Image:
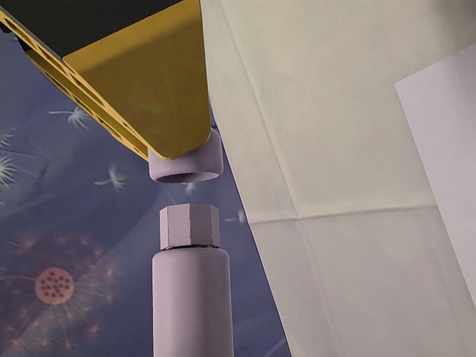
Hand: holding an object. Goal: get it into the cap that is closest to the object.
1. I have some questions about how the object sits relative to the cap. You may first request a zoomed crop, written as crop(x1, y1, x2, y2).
crop(60, 97, 320, 357)
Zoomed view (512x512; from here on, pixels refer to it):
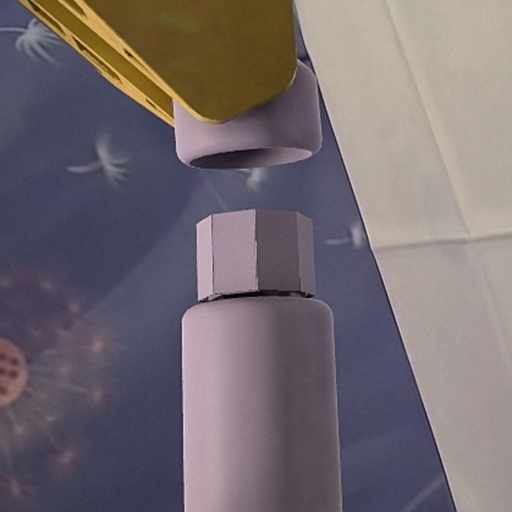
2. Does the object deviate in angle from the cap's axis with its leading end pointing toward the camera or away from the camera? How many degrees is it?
6.6° away
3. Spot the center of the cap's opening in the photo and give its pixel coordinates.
(251,158)
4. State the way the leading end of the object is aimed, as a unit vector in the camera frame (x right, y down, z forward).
[-0.05, -0.96, 0.26]
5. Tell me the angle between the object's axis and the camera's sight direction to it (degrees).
77.9
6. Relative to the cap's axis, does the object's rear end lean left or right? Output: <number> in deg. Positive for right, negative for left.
-3.0
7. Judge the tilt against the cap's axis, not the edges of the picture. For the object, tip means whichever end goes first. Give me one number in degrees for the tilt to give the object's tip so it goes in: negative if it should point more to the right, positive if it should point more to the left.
+3.0°
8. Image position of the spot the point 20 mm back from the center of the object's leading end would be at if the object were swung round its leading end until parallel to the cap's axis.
(266,359)
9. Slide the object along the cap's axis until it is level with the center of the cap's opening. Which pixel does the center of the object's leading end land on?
(249,158)
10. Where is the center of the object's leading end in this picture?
(254,221)
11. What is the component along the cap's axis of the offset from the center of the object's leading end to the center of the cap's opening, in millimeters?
9.5
